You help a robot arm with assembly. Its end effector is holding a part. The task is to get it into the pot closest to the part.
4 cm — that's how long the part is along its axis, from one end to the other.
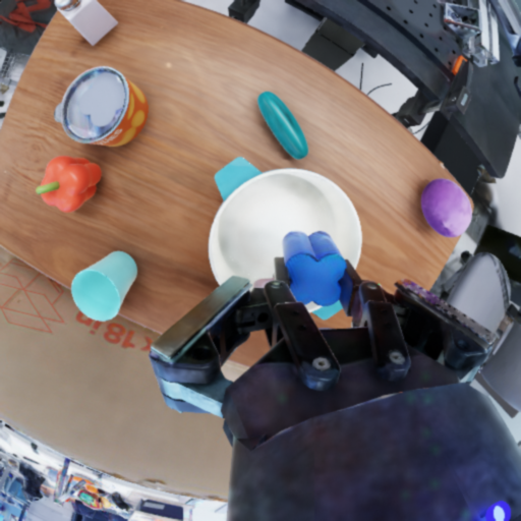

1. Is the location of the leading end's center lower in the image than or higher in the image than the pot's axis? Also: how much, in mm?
higher, 1.1 mm

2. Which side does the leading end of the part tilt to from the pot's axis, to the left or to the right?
right

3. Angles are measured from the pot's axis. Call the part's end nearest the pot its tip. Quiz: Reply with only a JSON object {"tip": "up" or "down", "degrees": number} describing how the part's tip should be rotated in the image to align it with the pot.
{"tip": "down", "degrees": 5.3}
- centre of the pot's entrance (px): [290, 250]
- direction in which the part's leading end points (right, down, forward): [0.03, -0.43, 0.90]
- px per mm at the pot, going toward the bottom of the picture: 1.2
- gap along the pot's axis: 14.0 mm
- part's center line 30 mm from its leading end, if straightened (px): [319, 269]
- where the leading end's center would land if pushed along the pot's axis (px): [301, 248]
